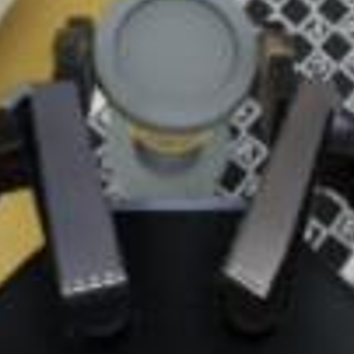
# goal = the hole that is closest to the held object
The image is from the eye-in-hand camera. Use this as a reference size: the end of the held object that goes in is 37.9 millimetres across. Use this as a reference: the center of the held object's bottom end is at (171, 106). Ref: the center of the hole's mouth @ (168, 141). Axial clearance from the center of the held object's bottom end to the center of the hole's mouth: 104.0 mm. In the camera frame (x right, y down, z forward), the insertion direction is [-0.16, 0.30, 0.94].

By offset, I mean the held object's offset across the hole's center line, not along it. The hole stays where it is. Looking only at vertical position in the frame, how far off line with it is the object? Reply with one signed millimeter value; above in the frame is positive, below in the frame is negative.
-13.0 mm
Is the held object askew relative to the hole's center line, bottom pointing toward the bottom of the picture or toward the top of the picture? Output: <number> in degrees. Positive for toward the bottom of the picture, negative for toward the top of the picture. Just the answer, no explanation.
0
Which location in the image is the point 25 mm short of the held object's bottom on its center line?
(173, 84)
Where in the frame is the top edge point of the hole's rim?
(170, 108)
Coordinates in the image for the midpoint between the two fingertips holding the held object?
(176, 40)
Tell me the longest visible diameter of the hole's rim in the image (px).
70 px
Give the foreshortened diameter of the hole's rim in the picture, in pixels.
67 px
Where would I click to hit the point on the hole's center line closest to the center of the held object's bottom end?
(180, 75)
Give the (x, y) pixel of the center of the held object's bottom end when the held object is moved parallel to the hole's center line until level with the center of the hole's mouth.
(162, 164)
